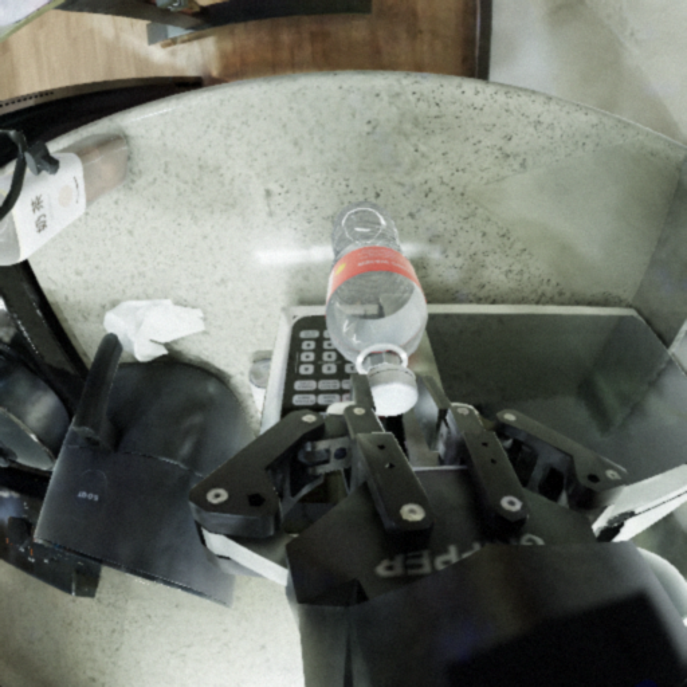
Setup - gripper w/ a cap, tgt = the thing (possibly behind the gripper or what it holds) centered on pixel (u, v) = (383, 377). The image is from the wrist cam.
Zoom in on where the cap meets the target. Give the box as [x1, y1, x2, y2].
[310, 320, 450, 460]
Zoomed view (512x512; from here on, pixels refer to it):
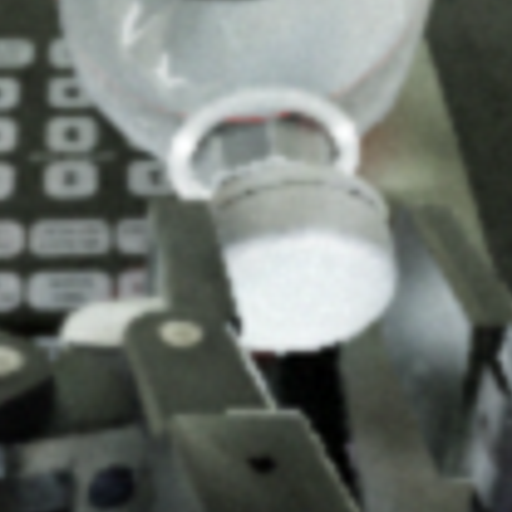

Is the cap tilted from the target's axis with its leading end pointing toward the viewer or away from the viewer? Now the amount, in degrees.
Toward, 1 degree

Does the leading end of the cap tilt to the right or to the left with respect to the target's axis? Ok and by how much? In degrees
0 degrees

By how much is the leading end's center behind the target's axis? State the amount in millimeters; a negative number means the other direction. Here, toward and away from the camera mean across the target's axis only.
-2.9

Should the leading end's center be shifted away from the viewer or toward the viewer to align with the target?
Away
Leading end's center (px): [288, 231]
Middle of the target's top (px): [269, 212]
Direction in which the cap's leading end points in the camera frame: [-0.02, -0.68, 0.73]
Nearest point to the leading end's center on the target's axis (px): [274, 246]
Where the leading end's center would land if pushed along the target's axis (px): [283, 196]
